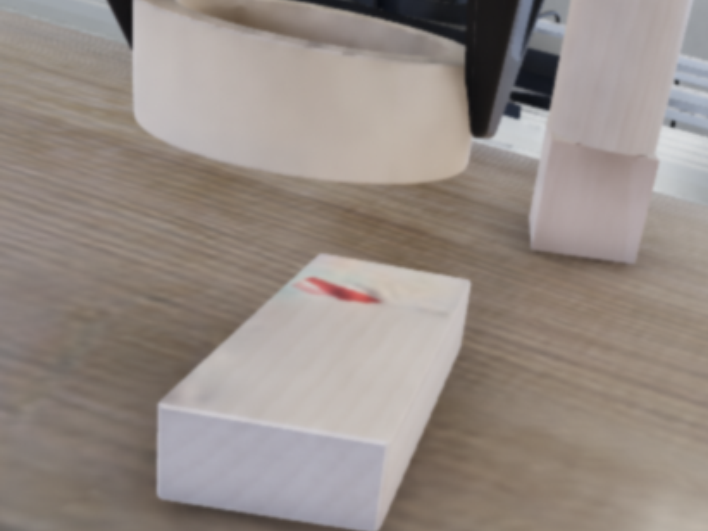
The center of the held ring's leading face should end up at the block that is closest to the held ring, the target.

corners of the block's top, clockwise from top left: [152, 402], [317, 249], [473, 279], [391, 442]
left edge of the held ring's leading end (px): [137, 111]
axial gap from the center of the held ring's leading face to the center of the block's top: 30.7 mm
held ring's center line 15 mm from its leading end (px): [320, 23]
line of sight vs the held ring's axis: 76°
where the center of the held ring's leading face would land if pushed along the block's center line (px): [302, 338]
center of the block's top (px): [347, 327]
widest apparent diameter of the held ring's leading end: 337 px
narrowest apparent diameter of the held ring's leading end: 75 px
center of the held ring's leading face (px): [312, 137]
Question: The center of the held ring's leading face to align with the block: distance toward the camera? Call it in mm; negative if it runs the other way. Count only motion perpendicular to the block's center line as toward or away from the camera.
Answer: -4.9
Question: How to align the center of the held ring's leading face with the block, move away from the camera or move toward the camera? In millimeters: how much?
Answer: away, 4.9 mm
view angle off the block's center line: 65°
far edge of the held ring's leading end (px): [318, 106]
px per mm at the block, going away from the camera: 2.7
